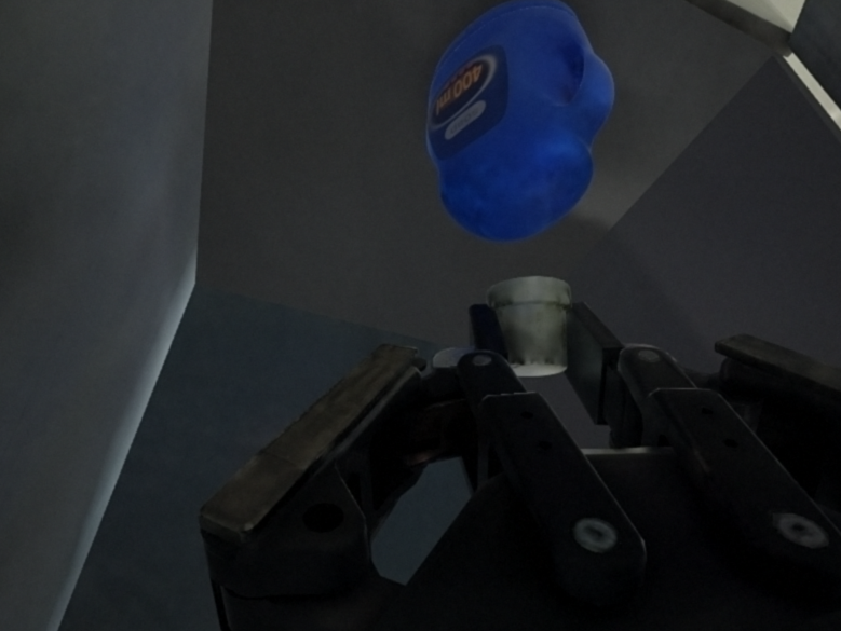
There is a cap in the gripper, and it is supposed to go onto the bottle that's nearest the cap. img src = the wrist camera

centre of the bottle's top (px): (525, 218)
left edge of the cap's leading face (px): (486, 294)
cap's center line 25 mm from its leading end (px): (533, 371)
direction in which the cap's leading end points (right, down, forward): [0.00, -0.94, 0.33]
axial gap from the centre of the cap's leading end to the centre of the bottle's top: 27 mm
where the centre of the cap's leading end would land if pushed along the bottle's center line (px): (519, 230)
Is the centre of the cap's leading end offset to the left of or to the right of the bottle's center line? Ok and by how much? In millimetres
left, 2 mm
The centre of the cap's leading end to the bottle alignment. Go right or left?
right
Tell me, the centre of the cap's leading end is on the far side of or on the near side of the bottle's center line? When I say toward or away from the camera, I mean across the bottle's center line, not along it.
far side
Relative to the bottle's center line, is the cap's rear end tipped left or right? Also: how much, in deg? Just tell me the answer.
left, 3°
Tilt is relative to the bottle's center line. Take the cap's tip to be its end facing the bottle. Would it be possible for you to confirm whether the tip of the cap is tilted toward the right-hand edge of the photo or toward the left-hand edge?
It is tilted toward the right-hand edge.
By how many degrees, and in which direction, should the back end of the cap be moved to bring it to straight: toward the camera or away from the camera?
19°, toward the camera
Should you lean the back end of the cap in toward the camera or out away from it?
toward
